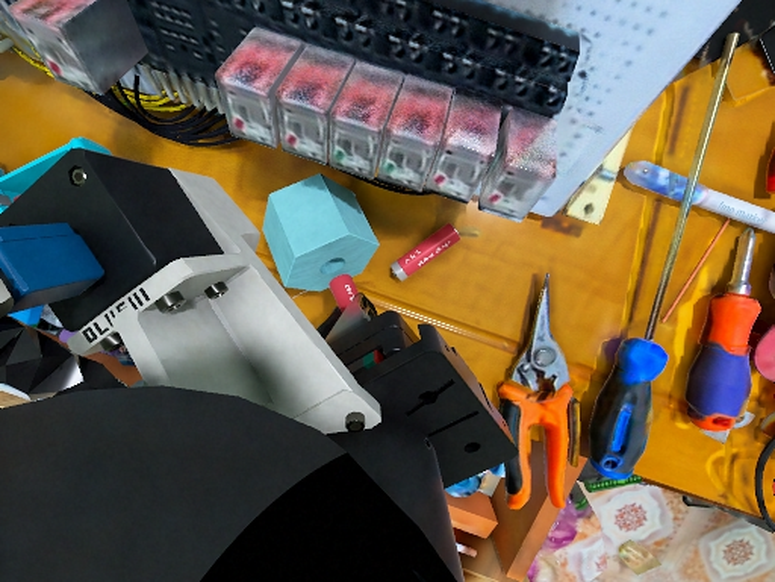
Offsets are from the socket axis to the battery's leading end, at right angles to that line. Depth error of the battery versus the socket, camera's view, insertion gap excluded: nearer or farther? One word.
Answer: farther
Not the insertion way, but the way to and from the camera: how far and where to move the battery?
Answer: 9.2 mm closer to the camera
